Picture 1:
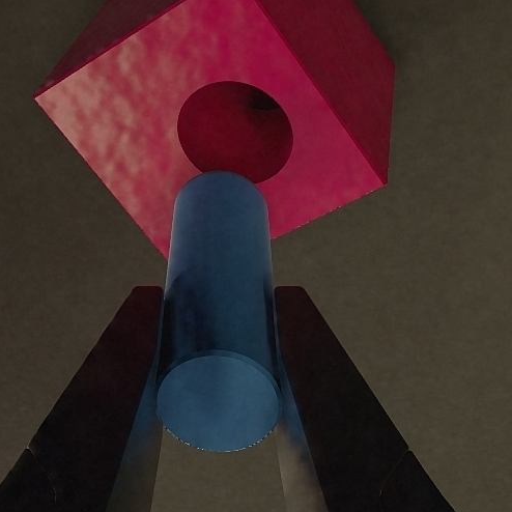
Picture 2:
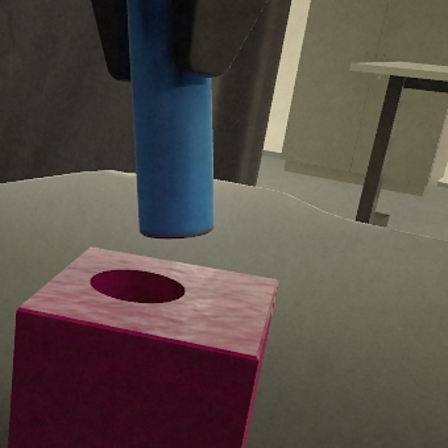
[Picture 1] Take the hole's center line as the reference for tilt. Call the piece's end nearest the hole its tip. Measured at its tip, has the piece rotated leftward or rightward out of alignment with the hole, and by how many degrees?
Leftward, 8°
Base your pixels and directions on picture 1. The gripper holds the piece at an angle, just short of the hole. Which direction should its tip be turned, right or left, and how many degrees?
Right, 8 degrees
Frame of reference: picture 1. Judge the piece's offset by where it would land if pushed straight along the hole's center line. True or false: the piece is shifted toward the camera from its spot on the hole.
False
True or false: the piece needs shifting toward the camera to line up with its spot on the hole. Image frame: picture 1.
True
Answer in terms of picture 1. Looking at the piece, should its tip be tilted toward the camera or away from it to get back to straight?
toward
